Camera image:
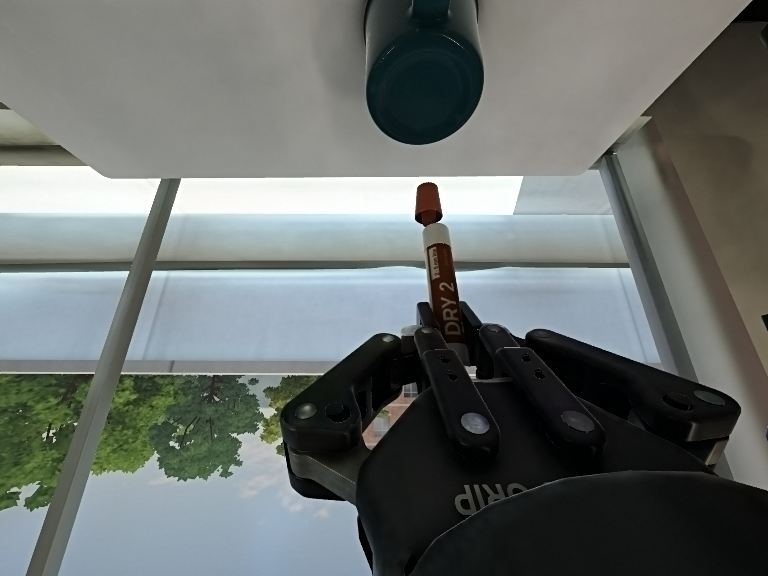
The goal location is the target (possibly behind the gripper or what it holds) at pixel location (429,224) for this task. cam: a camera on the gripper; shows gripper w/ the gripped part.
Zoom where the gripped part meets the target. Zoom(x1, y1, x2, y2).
zoom(390, 190, 490, 290)
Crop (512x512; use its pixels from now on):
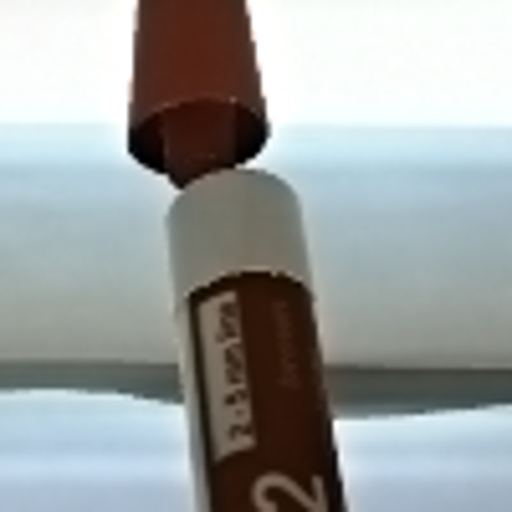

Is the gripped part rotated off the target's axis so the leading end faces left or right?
Left

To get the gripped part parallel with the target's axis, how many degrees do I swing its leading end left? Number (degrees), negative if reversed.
-3

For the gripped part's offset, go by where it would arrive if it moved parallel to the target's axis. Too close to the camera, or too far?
Too far.

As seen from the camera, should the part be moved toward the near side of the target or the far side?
near

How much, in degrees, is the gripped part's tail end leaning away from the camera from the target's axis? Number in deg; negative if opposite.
-11

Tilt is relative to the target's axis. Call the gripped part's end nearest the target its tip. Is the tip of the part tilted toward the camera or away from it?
away

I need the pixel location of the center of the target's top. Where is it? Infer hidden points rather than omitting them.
[199, 175]

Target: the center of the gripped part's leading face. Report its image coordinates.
[231, 212]

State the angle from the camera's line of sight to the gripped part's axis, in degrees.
49

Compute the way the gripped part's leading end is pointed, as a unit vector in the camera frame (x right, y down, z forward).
[-0.01, -0.87, 0.50]

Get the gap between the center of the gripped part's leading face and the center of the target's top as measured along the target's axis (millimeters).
5

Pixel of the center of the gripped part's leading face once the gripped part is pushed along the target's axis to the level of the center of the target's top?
[229, 181]
